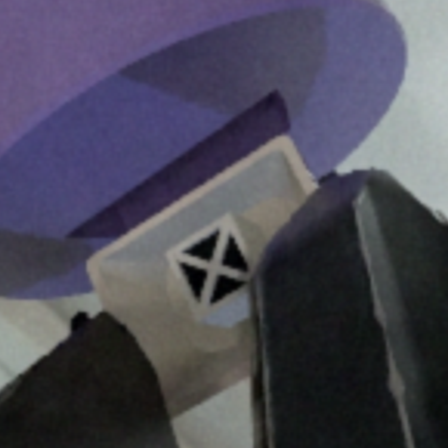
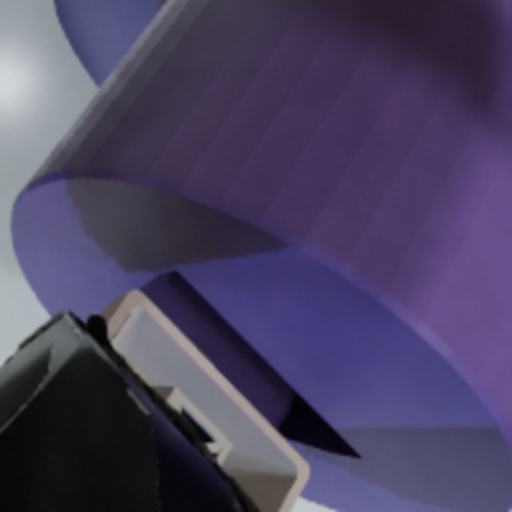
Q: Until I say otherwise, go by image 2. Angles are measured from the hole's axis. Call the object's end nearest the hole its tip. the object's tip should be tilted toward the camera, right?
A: yes
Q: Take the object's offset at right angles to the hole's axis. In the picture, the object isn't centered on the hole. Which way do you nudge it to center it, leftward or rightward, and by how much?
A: Rightward, 2.4 mm
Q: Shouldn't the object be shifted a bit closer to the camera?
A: Yes
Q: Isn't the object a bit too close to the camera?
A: No
